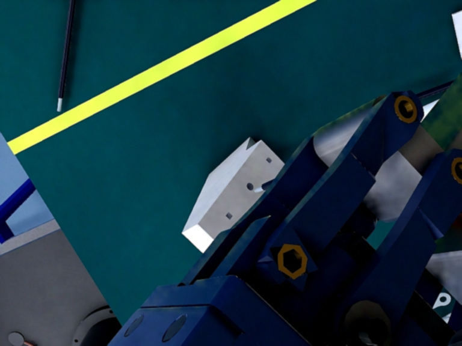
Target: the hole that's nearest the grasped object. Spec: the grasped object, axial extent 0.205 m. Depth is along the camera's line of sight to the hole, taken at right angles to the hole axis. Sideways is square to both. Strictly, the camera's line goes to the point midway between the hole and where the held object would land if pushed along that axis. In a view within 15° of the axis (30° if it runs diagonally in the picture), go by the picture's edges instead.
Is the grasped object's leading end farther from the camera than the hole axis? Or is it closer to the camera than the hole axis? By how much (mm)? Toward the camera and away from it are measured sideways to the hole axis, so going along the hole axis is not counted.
closer, 5.9 mm
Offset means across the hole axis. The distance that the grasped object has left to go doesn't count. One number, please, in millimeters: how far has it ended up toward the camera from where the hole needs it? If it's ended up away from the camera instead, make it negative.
+5.9 mm
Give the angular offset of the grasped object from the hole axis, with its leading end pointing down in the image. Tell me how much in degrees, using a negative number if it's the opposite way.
-3
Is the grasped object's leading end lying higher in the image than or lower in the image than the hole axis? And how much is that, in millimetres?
lower, 3.8 mm
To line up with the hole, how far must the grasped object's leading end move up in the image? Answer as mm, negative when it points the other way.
3.8
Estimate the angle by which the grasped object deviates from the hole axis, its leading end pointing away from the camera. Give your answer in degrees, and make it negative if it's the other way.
10
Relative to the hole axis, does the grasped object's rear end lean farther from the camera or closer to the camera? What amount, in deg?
closer, 10°
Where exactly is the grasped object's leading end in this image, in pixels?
[256, 190]
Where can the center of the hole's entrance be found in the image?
[250, 186]
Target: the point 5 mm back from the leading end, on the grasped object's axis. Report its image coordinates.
[260, 188]
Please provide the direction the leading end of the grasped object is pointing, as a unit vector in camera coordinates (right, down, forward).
[-0.43, 0.23, 0.87]
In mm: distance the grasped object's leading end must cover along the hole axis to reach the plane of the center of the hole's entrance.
9.4 mm
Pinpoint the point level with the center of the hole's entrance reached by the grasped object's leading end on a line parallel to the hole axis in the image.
[246, 196]
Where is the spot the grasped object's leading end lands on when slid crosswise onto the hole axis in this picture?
[259, 181]
